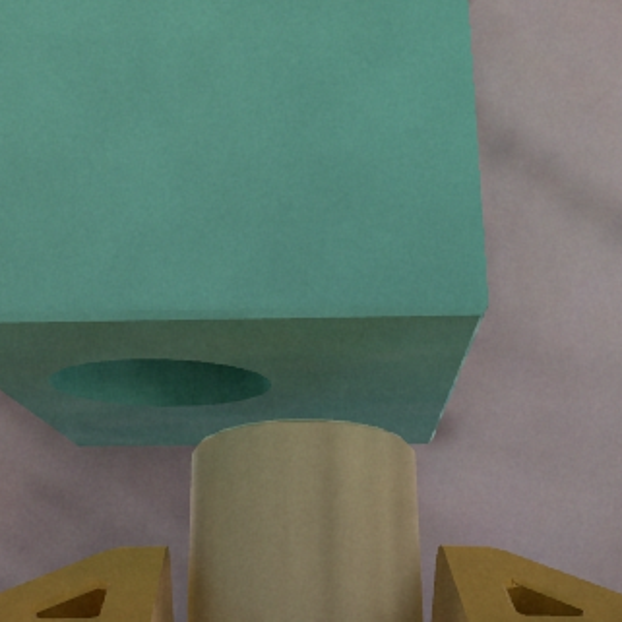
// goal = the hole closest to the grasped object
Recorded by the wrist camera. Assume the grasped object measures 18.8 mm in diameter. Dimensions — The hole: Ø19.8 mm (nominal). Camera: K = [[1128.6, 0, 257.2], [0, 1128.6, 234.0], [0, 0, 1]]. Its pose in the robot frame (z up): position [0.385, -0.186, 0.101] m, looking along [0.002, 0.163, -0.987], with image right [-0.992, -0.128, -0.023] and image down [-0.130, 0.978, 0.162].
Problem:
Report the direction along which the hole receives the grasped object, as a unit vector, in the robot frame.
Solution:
[0.12, -0.87, -0.49]
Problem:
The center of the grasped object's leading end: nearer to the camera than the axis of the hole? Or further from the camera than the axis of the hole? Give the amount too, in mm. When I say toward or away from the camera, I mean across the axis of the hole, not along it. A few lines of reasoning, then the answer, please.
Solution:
Leading end at (303, 450), hole at (160, 384)
Gap along the axis ≈ 6.3 mm
Pushed straight in, it lands at (302, 377)
Its miss has a component of 8.3 px nearer to the camera
Scale that way ≈ 2.43 px/mm
Offset = 8.3 / 2.43 = 3.4 mm
So: 3.4 mm nearer
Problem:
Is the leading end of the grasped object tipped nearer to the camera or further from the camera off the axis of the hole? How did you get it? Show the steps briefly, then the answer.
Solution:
Leading end at (303, 450)
10 mm back along its center line: (304, 570)
If it were straight, that would be at (304, 572)
The difference has a component of 1.3 px nearer to the camera
At about 1.04 px/mm, that's 1.3 / 1.04 = 1.2 mm
Its rear end leans asin(1.2 / 10) = 7° that way, so its leading end points further from the camera
So: further
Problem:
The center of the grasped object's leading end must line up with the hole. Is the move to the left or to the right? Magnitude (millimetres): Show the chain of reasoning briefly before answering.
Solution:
Leading end at (303, 450), hole at (160, 384)
Gap along the axis ≈ 6.3 mm
Pushed straight in, it lands at (302, 377)
Its miss has a component of 141.7 px to the right
Scale that way ≈ 11.29 px/mm
Offset = 141.7 / 11.29 = 12.6 mm
So: 12.6 mm left
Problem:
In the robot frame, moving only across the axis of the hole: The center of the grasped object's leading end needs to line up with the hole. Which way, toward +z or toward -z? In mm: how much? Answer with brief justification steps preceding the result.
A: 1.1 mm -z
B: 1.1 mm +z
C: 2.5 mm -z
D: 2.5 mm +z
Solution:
Move to the right ≈ -12.5 mm, along [-0.99, -0.11, -0.04]
Move further from the camera ≈ 3.4 mm, along [-0.02, 0.49, -0.87]
z: -12.5 × -0.04 + 3.4 × -0.87 = -2.5 mm
So: C
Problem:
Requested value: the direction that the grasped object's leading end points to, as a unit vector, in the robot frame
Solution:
[0.11, -0.80, -0.59]
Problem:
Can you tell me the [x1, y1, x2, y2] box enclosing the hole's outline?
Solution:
[48, 358, 271, 406]
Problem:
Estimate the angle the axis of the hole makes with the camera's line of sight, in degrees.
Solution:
78
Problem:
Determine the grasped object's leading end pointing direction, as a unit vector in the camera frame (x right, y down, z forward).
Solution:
[0.01, -0.89, 0.45]
